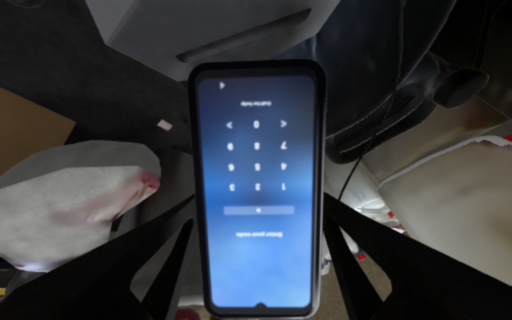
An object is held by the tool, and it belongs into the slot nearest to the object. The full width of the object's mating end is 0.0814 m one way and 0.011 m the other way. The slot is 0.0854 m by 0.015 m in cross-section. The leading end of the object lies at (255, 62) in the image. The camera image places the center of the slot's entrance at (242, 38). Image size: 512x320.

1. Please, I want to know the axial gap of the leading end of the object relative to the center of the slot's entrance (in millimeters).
18.6
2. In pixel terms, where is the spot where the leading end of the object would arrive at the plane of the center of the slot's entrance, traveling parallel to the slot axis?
(246, 28)
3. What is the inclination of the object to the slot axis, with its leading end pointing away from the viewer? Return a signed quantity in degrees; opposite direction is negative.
7
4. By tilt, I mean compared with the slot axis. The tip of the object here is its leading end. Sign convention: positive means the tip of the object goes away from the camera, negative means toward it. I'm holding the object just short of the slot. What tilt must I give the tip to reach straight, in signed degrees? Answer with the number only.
-7
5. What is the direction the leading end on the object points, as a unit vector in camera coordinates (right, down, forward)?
[-0.03, -0.99, -0.13]
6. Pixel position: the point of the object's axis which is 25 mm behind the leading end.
(256, 106)
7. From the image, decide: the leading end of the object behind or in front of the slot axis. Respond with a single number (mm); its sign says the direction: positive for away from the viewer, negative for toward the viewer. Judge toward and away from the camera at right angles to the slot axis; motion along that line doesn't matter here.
-9.6
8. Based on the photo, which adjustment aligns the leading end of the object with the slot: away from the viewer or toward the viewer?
Away
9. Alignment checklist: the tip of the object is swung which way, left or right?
right
